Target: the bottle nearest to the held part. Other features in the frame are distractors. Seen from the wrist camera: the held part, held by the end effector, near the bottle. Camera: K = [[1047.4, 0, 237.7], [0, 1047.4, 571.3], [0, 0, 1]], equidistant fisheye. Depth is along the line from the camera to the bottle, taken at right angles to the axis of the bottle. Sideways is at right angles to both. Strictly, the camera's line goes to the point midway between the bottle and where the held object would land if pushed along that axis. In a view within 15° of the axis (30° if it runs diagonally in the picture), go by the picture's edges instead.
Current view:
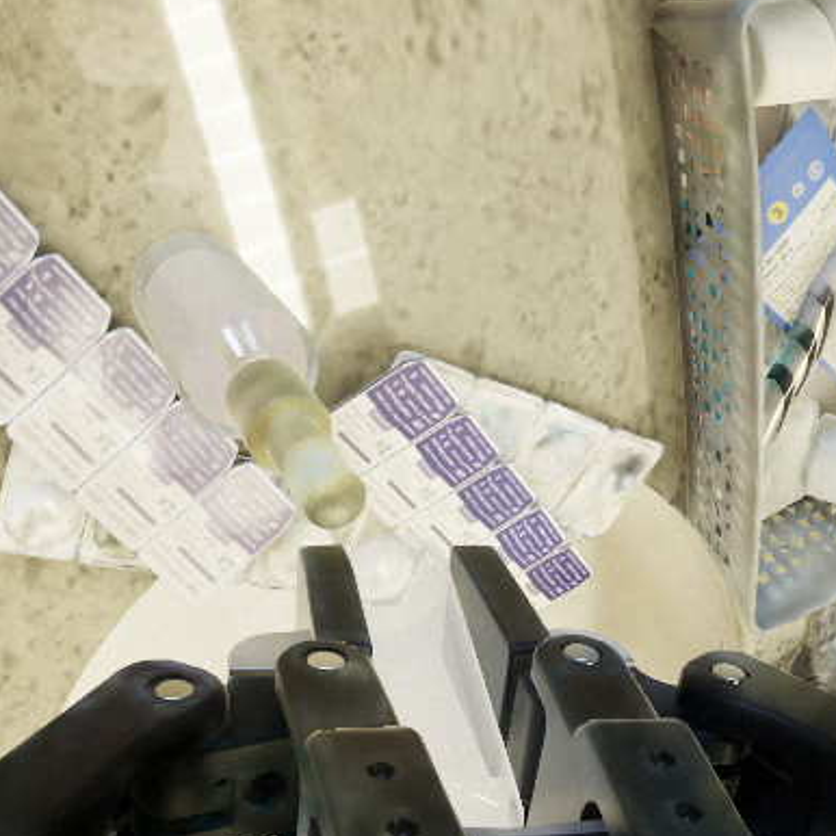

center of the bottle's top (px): [337, 504]
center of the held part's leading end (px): [387, 583]
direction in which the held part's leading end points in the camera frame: [-0.05, -0.60, 0.80]
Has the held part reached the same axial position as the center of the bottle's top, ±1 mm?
no
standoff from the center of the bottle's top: 23 mm
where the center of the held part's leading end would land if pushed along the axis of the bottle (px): [341, 514]
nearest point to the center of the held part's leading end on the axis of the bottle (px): [383, 572]
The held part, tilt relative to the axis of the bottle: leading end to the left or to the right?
right
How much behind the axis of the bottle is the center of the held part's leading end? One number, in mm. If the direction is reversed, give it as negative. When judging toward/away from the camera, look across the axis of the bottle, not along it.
2
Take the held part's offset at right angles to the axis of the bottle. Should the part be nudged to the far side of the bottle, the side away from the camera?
No
